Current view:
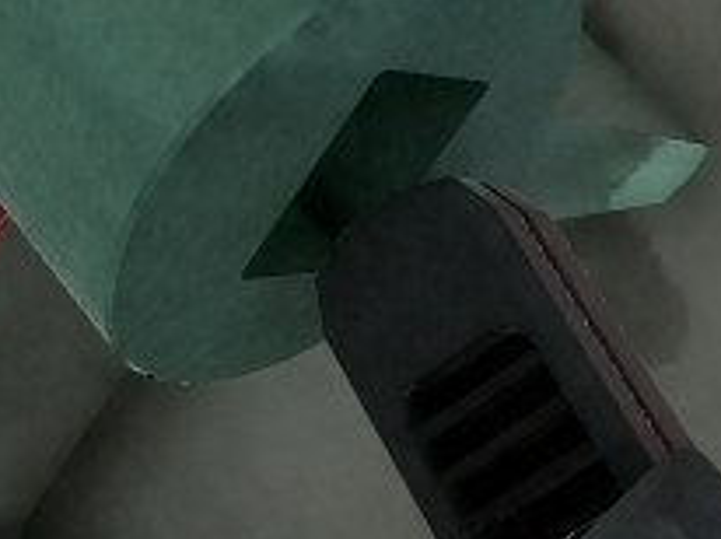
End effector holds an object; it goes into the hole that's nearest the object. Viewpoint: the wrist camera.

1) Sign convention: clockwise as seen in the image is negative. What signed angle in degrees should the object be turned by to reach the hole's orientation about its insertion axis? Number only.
7.9
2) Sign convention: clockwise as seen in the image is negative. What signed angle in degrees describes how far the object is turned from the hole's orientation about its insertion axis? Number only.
-7.9
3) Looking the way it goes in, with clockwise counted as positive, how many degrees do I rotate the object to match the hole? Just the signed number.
-7.9
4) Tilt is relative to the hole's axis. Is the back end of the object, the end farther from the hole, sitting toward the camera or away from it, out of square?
Away from it
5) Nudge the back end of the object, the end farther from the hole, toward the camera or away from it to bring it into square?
Toward the camera
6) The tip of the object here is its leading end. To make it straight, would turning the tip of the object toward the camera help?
No
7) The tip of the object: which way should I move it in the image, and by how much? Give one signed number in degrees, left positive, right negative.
12.0°
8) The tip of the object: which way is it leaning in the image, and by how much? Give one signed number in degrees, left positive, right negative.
-12.0°
